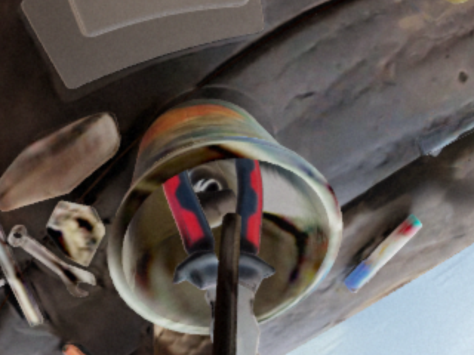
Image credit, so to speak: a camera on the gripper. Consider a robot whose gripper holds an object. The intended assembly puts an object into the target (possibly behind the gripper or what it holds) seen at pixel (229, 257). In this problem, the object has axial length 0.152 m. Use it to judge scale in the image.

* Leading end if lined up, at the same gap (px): x=230, y=262

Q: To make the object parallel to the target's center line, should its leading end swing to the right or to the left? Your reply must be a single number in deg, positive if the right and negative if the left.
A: -14

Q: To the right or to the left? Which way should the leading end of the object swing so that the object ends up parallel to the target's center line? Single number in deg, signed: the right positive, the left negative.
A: -14
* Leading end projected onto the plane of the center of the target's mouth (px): x=230, y=214

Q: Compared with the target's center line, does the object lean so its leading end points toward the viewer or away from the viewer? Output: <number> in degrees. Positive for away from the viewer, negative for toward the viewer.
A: -10

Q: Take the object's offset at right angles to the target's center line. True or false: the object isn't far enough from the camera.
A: True
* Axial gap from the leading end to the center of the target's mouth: 0.4 cm
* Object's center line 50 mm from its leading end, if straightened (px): x=261, y=306
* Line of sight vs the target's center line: 39°
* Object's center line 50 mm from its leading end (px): x=228, y=329

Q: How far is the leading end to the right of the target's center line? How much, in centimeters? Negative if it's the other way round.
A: 0.6
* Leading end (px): x=231, y=219
